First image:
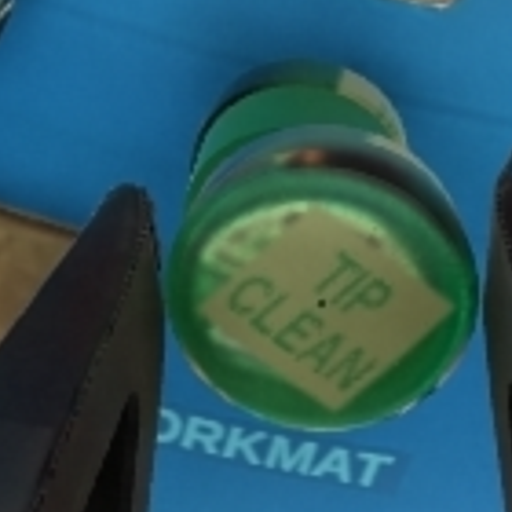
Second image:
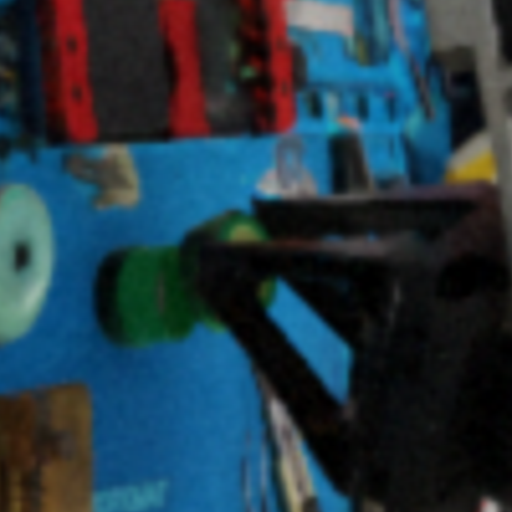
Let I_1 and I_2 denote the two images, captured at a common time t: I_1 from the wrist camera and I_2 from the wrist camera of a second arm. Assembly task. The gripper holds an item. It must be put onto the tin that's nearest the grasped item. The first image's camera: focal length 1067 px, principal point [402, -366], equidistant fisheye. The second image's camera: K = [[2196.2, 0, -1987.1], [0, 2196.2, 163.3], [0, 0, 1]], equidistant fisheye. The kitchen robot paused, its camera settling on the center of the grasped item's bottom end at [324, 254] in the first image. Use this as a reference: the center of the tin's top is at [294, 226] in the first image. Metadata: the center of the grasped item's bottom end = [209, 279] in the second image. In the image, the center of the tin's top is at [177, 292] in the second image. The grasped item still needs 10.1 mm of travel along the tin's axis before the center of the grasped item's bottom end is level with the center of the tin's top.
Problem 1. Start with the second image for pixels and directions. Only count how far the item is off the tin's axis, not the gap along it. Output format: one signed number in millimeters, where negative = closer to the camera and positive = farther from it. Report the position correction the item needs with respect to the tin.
-3.1

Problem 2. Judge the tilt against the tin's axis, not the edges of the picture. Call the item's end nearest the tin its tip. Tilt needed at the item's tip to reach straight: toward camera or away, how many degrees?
Toward, 3°

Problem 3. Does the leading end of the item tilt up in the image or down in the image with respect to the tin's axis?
Down
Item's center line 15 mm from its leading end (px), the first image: [321, 296]
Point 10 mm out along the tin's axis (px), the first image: [290, 268]
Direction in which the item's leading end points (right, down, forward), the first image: [-0.05, 0.30, 0.95]
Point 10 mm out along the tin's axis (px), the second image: [204, 290]
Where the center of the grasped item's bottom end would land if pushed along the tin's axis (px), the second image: [182, 281]
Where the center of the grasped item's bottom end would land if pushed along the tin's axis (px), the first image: [326, 213]
